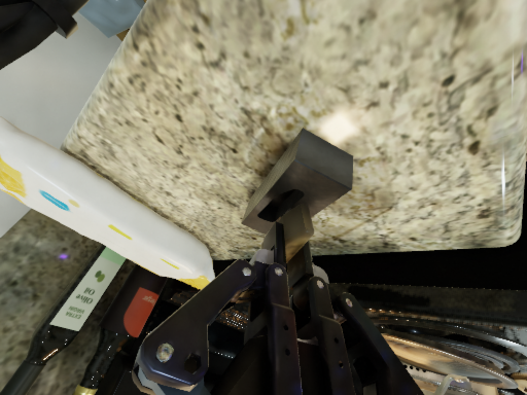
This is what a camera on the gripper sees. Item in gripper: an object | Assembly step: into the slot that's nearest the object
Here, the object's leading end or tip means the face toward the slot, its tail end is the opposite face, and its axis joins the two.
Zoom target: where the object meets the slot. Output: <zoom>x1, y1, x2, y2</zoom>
<zoom>240, 160, 350, 270</zoom>
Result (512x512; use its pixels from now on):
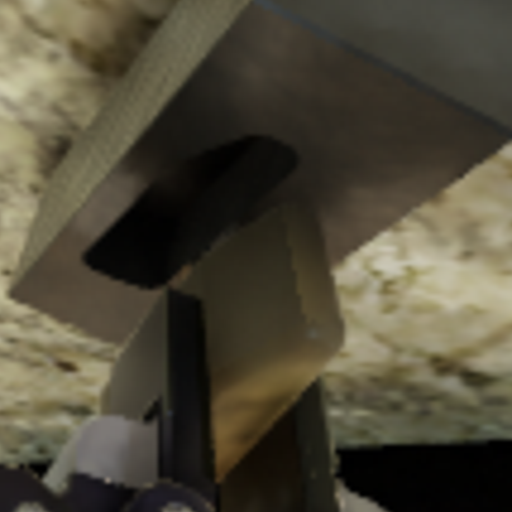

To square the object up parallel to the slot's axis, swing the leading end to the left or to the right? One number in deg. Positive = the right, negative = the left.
12

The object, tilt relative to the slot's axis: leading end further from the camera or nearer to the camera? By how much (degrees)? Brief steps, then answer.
If it were straight, the object would be seen about 61° from end-on
It's seen about 45° from end-on
Its tail end leans 61 - 45 = 16° nearer to the camera, so its leading end points further from the camera
Final answer: Further, 16°

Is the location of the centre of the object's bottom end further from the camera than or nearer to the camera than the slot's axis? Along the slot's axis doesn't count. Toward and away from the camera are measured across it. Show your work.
Leading end at [201, 306], slot at [178, 215]
Gap along the axis ≈ 11.1 mm
Pushed straight in, it lands at [214, 252]
Its miss has a component of 26.3 px further from the camera
Scale that way ≈ 3.2 px/mm
Offset = 26.3 / 3.2 = 8.2 mm
Final answer: Further

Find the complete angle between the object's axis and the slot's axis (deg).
21°
